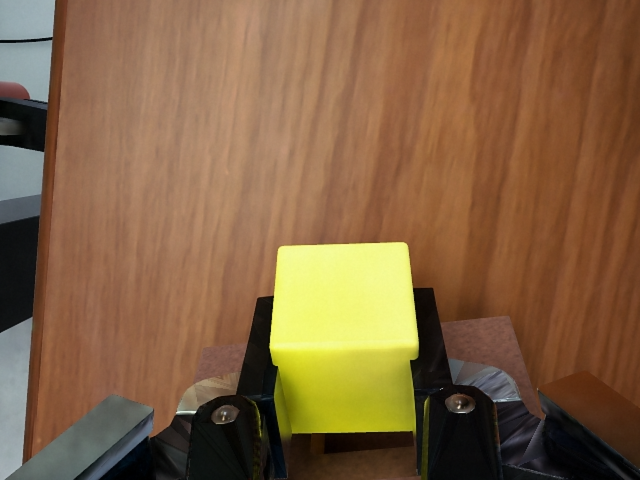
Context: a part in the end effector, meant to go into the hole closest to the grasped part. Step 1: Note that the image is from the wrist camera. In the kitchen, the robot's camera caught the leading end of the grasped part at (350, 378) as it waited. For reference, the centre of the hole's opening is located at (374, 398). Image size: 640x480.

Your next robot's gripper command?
Swing the part's rear end 5 degrees left and 11 degrees away from the camera, pivoting on its leading end. Shift the part 5 mm right and 6 mm away from the camera. Then push it straight in.
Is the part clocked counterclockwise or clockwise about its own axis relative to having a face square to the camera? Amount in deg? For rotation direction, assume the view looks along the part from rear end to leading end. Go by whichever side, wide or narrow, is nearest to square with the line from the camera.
2 degrees clockwise
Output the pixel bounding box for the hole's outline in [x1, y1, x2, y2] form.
[308, 349, 446, 455]
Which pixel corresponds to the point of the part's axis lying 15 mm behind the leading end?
(347, 335)
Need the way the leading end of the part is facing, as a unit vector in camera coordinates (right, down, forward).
[0.06, 0.76, 0.65]
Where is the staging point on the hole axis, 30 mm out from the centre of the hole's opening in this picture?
(357, 301)
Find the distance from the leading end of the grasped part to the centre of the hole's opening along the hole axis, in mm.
13
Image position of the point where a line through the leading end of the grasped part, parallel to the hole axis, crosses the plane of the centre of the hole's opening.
(357, 419)
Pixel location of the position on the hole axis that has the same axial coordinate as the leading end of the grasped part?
(367, 358)
